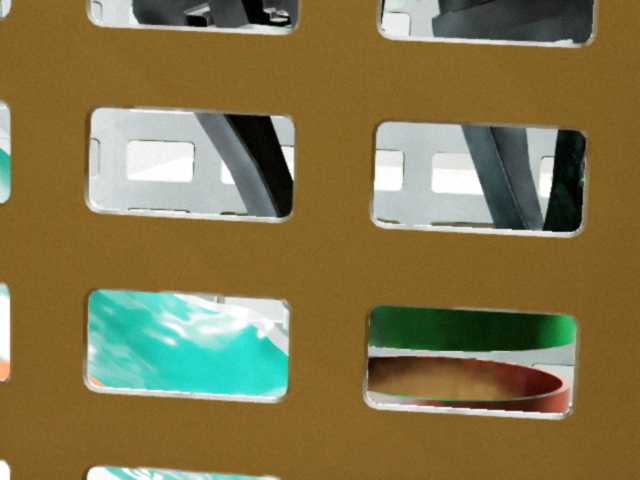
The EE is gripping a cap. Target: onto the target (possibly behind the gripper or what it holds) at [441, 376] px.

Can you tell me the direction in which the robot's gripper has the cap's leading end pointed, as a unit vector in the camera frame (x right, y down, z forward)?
[-0.03, 1.00, 0.08]
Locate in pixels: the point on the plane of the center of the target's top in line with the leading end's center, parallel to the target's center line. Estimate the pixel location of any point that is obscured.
(427, 376)
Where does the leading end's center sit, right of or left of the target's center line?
Left
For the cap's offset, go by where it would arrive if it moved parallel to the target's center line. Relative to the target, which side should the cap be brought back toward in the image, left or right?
Right
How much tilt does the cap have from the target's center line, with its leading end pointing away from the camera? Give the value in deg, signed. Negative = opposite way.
-1
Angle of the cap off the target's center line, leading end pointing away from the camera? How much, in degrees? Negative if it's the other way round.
-1
